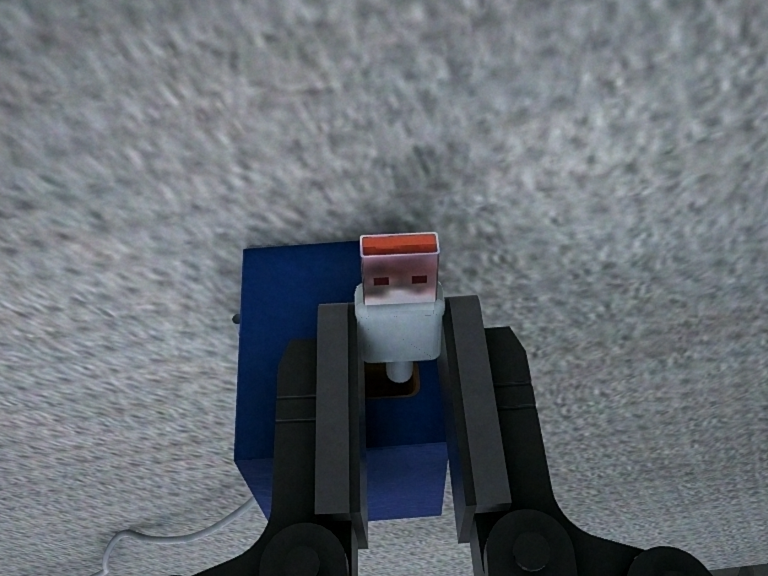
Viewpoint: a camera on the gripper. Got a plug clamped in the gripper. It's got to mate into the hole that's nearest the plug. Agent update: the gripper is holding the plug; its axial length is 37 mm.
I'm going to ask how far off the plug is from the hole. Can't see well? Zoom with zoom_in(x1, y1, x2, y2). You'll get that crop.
zoom_in(260, 220, 500, 460)
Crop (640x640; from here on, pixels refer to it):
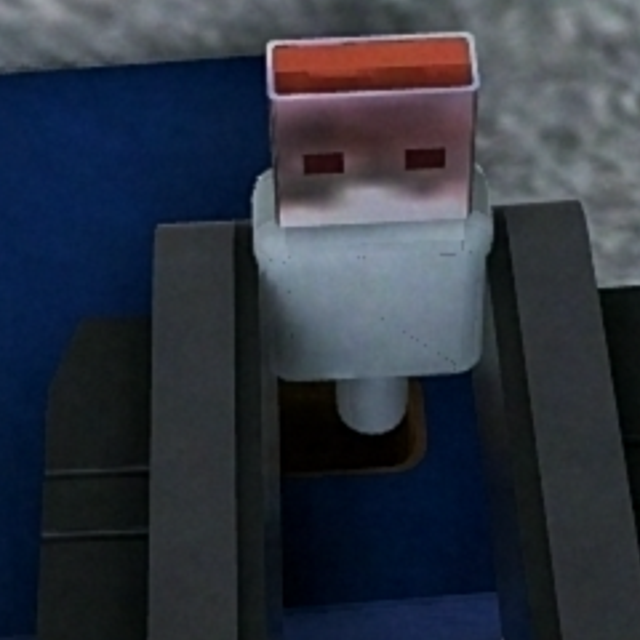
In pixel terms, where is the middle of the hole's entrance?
(306, 423)
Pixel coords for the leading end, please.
(372, 406)
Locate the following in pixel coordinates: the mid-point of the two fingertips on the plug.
(376, 370)
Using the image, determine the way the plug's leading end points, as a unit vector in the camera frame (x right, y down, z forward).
[0.02, 0.62, 0.78]
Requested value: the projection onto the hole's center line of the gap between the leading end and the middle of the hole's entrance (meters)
0.0027
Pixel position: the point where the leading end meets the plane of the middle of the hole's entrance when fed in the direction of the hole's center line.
(372, 423)
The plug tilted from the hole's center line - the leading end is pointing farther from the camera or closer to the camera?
closer
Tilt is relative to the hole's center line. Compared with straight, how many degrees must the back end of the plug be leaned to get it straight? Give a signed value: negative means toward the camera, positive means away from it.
-5°
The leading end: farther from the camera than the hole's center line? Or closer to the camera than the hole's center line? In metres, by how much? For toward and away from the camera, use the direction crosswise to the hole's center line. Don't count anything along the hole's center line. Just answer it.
0.0003 m closer
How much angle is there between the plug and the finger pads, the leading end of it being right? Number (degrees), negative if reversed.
-1
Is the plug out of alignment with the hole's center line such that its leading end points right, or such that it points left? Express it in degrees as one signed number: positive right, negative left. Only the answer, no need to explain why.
-1
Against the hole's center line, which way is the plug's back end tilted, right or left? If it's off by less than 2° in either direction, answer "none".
none
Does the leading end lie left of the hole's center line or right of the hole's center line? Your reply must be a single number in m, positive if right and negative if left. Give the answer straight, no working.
0.0048
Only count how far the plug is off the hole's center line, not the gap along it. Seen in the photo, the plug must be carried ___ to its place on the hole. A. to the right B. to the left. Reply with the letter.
B
